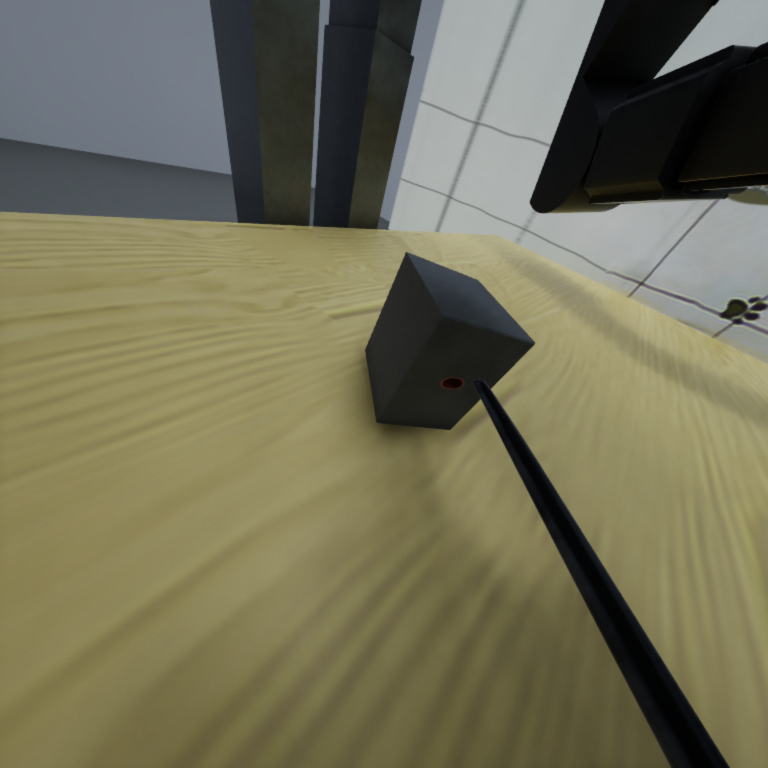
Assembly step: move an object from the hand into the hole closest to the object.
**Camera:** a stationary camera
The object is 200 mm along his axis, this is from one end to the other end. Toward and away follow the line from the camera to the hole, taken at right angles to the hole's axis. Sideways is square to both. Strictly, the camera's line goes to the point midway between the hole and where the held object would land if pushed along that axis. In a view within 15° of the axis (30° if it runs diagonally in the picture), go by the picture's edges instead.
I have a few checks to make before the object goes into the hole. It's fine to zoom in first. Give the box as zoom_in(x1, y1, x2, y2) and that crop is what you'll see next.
zoom_in(400, 310, 570, 480)
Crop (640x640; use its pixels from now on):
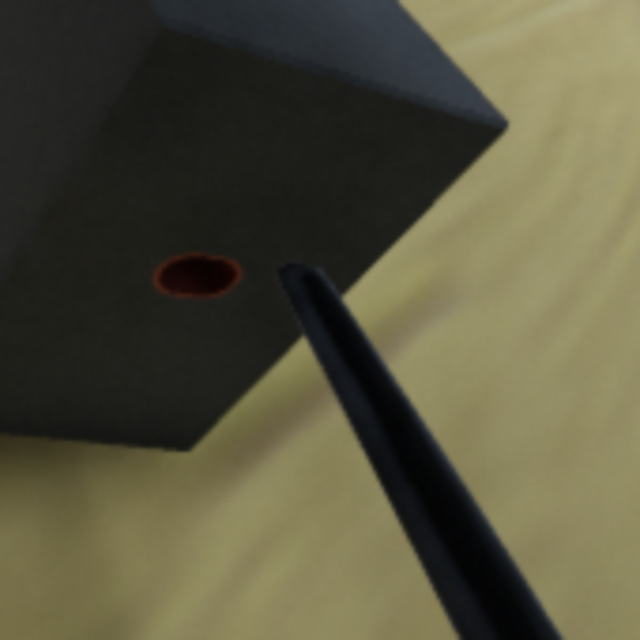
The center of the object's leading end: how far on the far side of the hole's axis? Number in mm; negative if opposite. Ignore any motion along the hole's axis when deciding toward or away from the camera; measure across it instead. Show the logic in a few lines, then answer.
Leading end at (295, 266), hole at (197, 276)
Gap along the axis ≈ 5.7 mm
Pushed straight in, it lands at (266, 216)
Its miss has a component of 24.9 px to the near side
Scale that way ≈ 7.39 px/mm
Offset = 24.9 / 7.39 = 3.4 mm
Answer: -3.4
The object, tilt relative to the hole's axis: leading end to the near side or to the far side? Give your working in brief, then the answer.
Leading end at (295, 266)
20 mm back along its center line: (420, 488)
If it were straight, that would be at (425, 495)
The difference has a component of 7.6 px to the near side
At about 6.34 px/mm, that's 7.6 / 6.34 = 1.2 mm
Its tail end leans asin(1.2 / 20) = 3° that way, so its leading end points to the far side
Answer: far side
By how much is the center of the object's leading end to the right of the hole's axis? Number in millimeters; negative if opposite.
7.1
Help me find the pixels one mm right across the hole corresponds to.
12.0
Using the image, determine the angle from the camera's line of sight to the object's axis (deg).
51
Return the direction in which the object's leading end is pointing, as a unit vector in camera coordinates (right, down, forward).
[-0.12, -0.70, 0.71]
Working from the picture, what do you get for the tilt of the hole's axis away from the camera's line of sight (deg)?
53
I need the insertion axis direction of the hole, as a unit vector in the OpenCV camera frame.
[-0.15, -0.73, 0.67]
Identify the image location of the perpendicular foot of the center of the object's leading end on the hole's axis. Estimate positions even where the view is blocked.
(221, 327)
